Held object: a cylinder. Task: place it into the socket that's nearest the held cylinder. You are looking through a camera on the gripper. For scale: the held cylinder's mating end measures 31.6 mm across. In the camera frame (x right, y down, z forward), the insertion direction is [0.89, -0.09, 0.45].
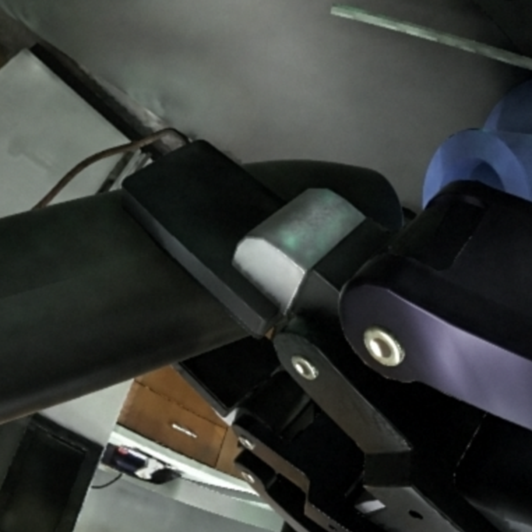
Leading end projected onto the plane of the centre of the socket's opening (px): (469, 205)

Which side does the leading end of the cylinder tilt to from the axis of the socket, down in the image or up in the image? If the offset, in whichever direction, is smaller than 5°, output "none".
Up
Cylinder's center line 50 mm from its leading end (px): (209, 258)

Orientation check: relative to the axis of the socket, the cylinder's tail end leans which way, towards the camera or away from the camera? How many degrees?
Towards, 8°

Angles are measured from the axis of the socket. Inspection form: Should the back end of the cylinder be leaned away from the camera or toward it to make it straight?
The back end should be leaned 8° away from the camera.
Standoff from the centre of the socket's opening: 37.9 mm

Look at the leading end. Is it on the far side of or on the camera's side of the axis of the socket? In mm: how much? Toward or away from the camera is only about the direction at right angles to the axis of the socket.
Far side, 0.4 mm
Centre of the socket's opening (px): (470, 206)
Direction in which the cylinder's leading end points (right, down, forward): [0.80, -0.25, 0.54]
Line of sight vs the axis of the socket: 45°
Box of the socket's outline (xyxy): [438, 156, 507, 254]
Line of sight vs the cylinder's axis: 50°
